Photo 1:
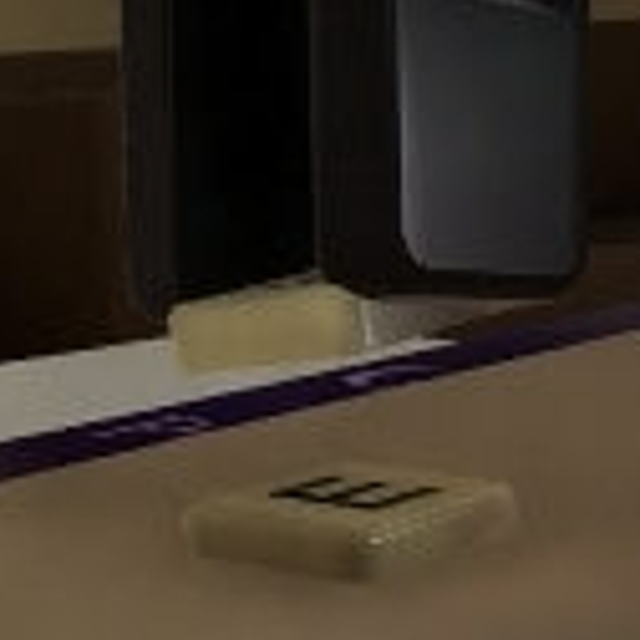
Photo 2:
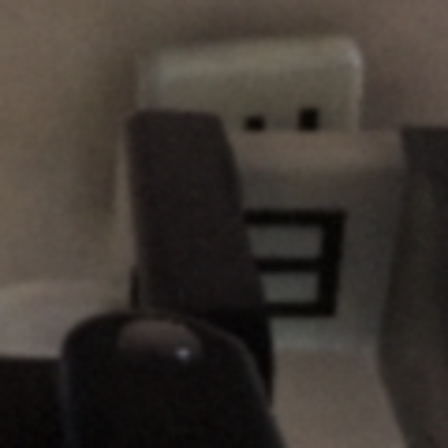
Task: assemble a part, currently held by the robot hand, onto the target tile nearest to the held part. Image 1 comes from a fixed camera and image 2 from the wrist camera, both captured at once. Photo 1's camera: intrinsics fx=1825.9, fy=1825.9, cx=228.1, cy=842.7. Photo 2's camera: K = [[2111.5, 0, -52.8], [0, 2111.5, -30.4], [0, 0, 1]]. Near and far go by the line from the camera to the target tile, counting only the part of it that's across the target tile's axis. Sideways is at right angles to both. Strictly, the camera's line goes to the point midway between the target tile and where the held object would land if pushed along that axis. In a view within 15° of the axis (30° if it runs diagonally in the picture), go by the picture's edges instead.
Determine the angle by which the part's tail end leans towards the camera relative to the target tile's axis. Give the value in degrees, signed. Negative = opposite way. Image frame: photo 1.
-2
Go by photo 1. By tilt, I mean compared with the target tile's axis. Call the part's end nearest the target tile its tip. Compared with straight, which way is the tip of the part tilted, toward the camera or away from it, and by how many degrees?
Toward the camera, 2°
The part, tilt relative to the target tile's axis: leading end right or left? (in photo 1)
Right
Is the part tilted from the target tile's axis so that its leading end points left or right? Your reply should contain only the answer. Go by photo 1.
Right
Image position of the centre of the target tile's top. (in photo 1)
(348, 492)
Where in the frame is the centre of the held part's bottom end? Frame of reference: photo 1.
(345, 341)
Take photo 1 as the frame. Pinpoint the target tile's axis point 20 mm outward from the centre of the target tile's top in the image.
(338, 222)
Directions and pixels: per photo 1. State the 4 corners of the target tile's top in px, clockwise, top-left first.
(172, 503), (339, 458), (525, 482), (358, 533)
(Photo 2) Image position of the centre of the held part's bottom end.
(284, 224)
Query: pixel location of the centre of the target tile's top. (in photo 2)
(252, 155)
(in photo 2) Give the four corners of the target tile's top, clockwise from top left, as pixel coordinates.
(146, 67), (368, 51), (353, 238), (141, 255)
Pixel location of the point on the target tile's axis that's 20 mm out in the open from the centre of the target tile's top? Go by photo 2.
(311, 289)
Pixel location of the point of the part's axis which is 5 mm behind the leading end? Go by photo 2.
(291, 262)
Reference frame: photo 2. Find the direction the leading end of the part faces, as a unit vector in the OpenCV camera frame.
[0.02, -0.52, 0.86]
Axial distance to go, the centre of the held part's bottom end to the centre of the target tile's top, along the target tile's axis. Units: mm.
11.4 mm
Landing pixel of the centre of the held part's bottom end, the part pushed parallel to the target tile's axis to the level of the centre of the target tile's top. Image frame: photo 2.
(251, 151)
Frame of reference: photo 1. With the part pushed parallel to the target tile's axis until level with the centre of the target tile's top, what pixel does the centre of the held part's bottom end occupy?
(351, 491)
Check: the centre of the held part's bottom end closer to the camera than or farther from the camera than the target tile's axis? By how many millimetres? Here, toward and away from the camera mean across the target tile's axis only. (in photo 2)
Closer, 0.4 mm
